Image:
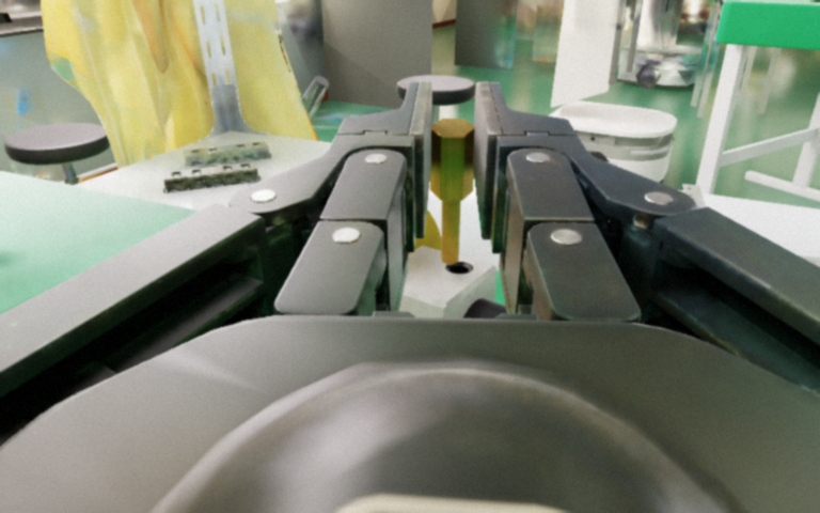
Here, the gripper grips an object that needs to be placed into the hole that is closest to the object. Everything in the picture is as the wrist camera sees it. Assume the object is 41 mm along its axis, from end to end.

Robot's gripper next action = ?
Swing the object's top 11° farther from the camera, pivoting on its leading end. Move the object 3 mm right and 3 mm farther from the camera. Then guide it straight in.
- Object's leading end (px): (449, 261)
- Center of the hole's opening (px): (459, 267)
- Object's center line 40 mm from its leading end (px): (453, 130)
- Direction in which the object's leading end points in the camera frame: [0.02, 0.80, 0.60]
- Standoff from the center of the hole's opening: 3 mm
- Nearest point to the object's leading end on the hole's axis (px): (459, 257)
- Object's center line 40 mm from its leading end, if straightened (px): (452, 120)
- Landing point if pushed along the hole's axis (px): (449, 271)
